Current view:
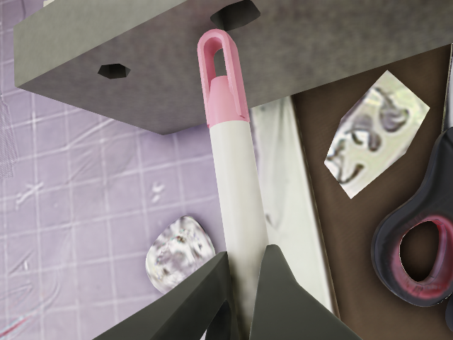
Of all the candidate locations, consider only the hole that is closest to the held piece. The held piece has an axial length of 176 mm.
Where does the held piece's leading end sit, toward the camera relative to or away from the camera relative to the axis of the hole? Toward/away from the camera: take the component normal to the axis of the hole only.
Away
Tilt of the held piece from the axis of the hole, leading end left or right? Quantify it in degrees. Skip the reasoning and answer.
0°
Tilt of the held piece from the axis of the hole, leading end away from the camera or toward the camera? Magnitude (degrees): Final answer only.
0°
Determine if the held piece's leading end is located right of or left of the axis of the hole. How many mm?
7.7 mm left
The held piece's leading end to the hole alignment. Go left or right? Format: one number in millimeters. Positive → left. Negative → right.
-7.7
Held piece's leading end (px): (215, 34)
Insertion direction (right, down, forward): [-0.14, -0.97, 0.20]
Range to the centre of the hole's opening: 12.6 cm
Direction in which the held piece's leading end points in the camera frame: [-0.15, -0.97, 0.20]
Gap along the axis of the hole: 3.2 mm
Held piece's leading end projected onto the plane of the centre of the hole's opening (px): (213, 25)
